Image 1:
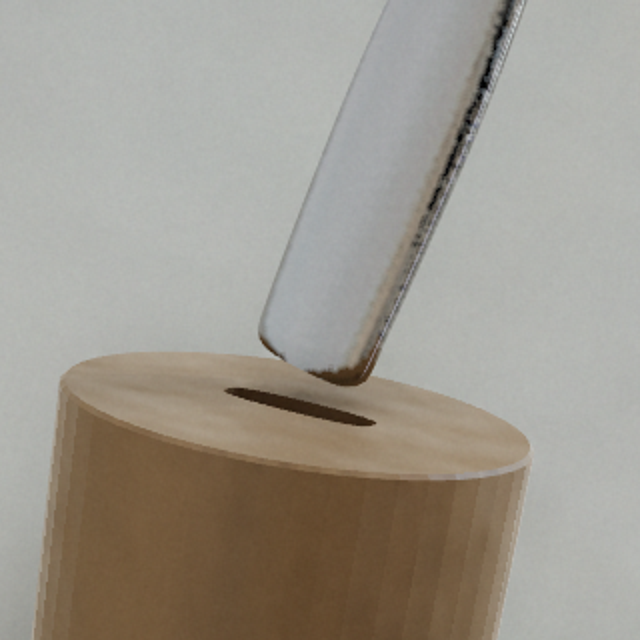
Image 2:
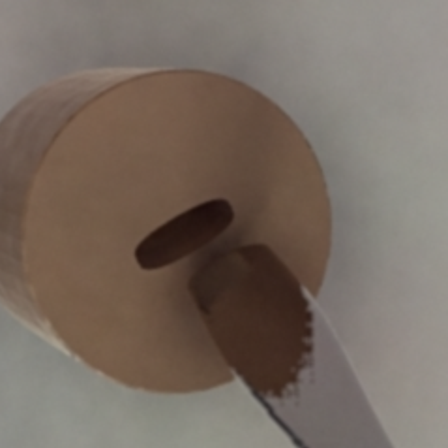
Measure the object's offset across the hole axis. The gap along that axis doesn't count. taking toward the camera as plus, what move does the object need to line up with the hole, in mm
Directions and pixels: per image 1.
+10 mm
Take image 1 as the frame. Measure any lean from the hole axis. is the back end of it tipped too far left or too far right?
right
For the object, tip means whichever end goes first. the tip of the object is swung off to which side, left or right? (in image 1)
left
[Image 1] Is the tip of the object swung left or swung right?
It's swung left.
